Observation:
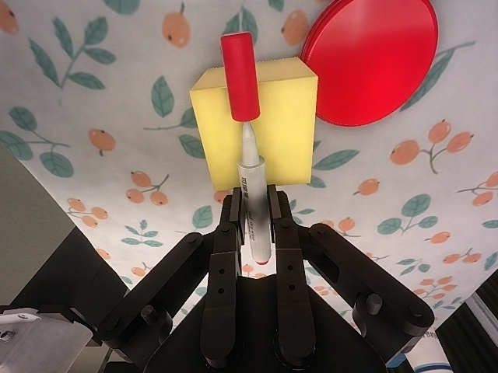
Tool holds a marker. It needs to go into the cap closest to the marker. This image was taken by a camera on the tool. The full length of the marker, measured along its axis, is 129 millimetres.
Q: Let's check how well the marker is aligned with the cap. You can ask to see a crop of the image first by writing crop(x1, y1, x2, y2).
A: crop(190, 80, 290, 180)
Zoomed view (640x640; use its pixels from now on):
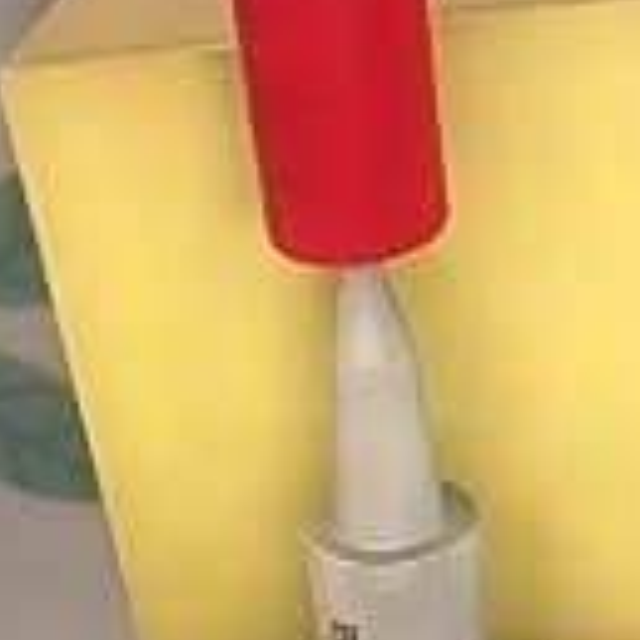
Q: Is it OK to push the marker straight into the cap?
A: Yes. It's lined up and straight, so slide it straight in.
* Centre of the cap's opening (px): (359, 235)
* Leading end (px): (361, 262)
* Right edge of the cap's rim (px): (436, 224)
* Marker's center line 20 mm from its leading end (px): (384, 464)
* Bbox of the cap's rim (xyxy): [284, 206, 436, 266]
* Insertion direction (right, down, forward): [-0.12, -0.79, -0.61]
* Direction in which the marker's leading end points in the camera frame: [-0.10, -0.79, -0.60]
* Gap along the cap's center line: 3.0 mm
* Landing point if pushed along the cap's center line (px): (357, 228)
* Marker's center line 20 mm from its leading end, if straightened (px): (388, 462)
